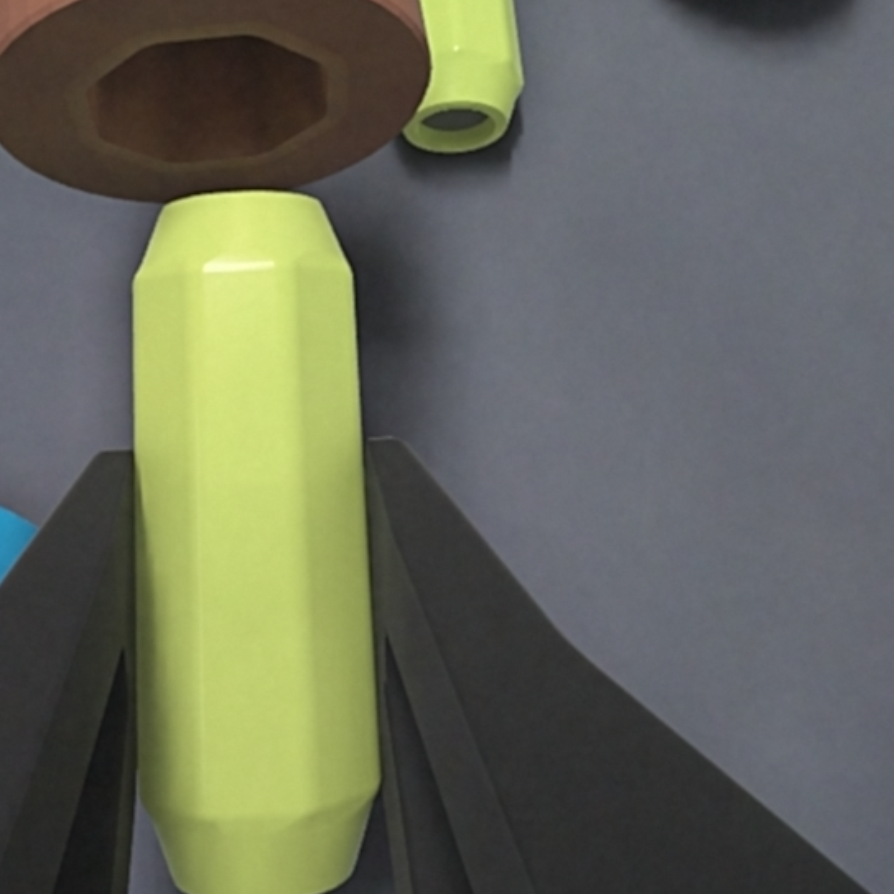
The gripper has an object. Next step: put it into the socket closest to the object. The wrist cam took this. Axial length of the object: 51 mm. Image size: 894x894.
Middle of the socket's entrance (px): (210,103)
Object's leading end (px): (241,203)
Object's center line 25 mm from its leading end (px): (251,507)
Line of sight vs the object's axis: 81°
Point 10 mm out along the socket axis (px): (219,212)
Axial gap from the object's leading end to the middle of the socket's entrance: 5 mm
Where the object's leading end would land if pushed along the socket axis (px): (236,152)
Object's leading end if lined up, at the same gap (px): (214,157)
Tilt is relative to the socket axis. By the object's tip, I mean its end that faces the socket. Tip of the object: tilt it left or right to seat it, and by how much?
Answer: Left by 3°
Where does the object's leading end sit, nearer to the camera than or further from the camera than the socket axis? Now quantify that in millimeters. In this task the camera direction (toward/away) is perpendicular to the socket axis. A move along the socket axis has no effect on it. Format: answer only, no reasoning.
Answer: 9 mm further
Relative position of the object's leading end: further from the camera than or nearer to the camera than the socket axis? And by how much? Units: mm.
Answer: 9 mm further
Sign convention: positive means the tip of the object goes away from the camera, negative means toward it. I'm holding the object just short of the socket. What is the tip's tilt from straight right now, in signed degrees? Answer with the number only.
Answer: -17
